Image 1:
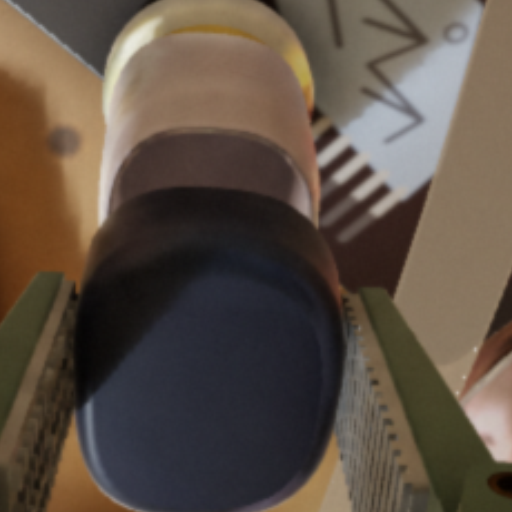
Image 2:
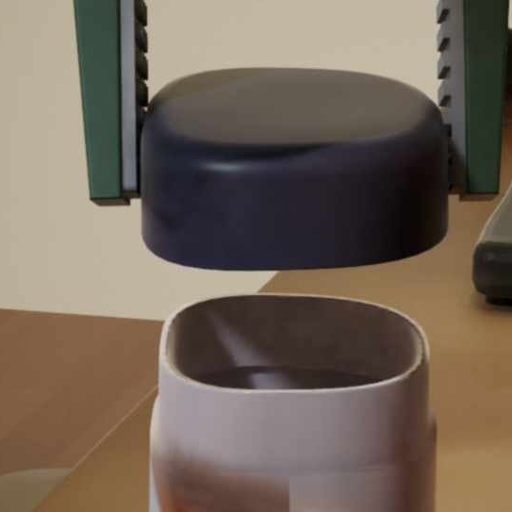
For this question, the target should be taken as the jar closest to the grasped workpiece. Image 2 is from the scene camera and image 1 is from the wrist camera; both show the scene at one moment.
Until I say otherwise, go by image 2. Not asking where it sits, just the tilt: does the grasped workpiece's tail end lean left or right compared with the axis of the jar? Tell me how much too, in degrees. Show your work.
Leading end at [295, 219]
10 mm back along its center line: [295, 153]
If it were straight, that would be at [296, 153]
The difference has a component of 0.5 px left
At about 6.77 px/mm, that's 0.5 / 6.77 = 0.1 mm
Its tail end leans asin(0.1 / 10) = 1° that way, so its leading end points right
Answer: left, 1 degree
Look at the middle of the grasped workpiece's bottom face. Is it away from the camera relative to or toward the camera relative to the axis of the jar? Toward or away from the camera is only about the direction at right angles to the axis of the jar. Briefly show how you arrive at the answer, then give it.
Image 2: leading end at [295, 219], jar at [294, 339]
Image 1: leading end at [208, 337], jar at [209, 255]
Let g be the gap along the axis, d the offset away from image 2's camera, and s the offset to the right in image 2
s ≈ -0.1 mm
In image 2 it looks 17.9 mm out along the axis: 0.96 g + 0.27 d = 17.9
In image 1 it looks 14.3 mm out along the axis: 0.55 g - 0.84 d + 0.05 s = 14.3
Solving: g = 19.8 mm, d = -4.1 mm
Answer: toward
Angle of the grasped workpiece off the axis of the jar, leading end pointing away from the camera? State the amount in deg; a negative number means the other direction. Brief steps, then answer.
Leading end at [295, 219]
10 mm back along its center line: [295, 153]
If it were straight, that would be at [296, 153]
The difference has a component of 0.1 px toward the camera
At about 1.49 px/mm, that's 0.1 / 1.49 = 0.1 mm
Its tail end leans asin(0.1 / 10) = 1° that way, so its leading end points away from the camera
Answer: 1
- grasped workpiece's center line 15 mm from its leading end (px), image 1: [208, 393]
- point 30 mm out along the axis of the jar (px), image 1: [210, 354]
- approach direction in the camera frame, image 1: [0.06, -0.62, 0.78]
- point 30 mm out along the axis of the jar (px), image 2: [296, 145]
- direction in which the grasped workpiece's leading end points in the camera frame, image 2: [-0.01, 0.97, 0.26]
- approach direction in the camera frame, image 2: [-0.01, 0.97, 0.25]
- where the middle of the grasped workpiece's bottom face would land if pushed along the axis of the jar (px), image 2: [294, 347]
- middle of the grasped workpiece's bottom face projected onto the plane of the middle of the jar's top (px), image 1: [207, 273]
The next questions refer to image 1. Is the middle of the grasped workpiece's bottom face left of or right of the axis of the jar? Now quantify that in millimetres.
left, 0.3 mm
